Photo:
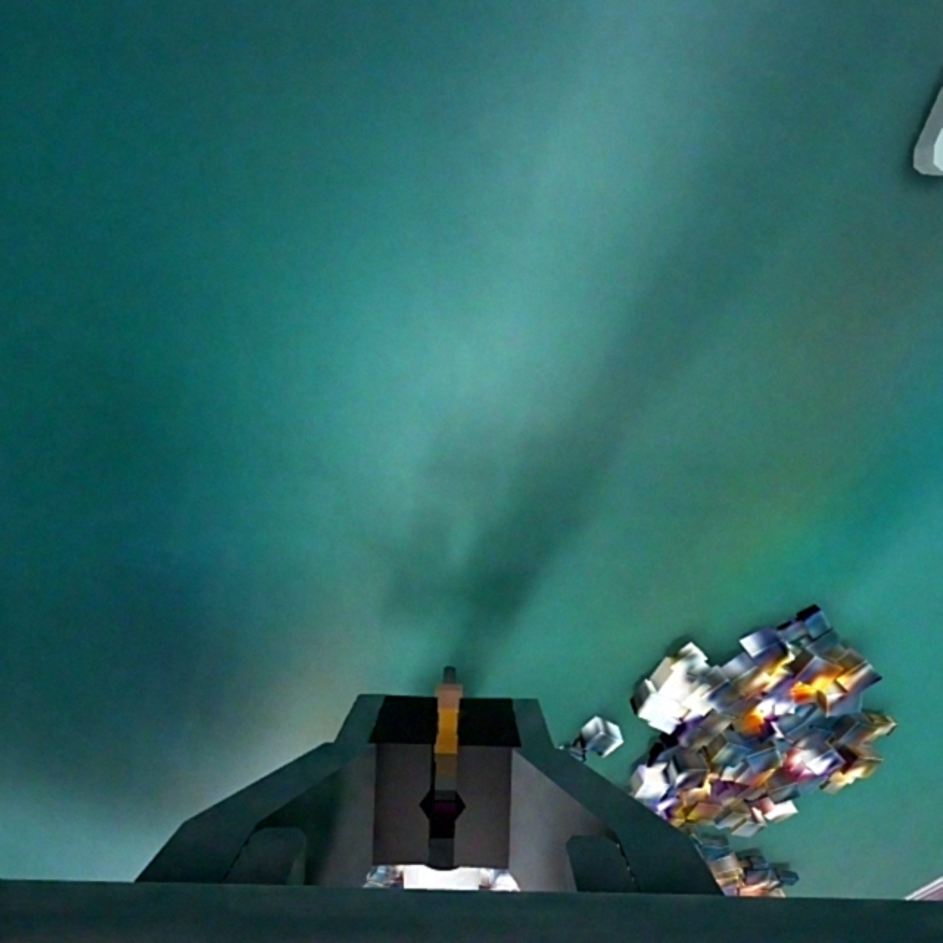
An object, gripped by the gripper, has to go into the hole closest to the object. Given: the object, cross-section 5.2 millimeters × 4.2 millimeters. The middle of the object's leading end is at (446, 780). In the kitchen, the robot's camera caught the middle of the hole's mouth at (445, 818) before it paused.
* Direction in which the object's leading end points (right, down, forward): [-0.03, 1.00, 0.06]
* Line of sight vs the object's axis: 51 degrees
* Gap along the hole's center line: 12.1 mm
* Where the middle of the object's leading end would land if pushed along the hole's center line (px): (443, 817)
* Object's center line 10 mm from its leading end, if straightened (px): (448, 746)

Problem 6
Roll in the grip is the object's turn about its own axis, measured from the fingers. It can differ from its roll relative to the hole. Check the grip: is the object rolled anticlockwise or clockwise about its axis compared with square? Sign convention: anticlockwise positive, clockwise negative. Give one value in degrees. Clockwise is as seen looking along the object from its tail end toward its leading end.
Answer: 0

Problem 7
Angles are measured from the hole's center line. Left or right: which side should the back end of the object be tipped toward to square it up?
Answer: Right

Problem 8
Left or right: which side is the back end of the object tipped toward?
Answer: Left

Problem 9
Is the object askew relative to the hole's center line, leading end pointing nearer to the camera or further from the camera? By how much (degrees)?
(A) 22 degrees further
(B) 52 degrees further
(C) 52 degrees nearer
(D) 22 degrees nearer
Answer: D

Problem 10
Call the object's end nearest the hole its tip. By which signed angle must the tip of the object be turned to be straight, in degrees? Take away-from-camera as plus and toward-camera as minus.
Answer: +22°
